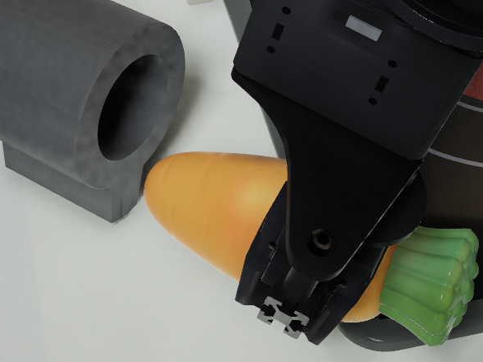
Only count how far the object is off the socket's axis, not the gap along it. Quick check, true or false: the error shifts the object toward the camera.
True
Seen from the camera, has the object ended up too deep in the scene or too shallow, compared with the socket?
Too shallow
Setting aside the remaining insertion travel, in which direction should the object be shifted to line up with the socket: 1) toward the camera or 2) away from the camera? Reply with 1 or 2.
2
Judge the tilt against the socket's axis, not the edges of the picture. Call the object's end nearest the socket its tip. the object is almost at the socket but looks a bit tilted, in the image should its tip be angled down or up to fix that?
its tip should be angled up.
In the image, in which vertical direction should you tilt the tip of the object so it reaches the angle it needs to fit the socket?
Up
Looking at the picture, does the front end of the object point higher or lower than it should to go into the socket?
lower
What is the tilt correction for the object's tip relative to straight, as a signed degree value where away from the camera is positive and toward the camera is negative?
+7°
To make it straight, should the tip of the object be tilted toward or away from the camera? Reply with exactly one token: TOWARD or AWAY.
AWAY
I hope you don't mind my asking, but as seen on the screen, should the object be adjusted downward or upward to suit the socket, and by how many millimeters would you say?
Upward, 16 mm
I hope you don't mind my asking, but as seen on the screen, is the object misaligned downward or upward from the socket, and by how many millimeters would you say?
Downward, 16 mm
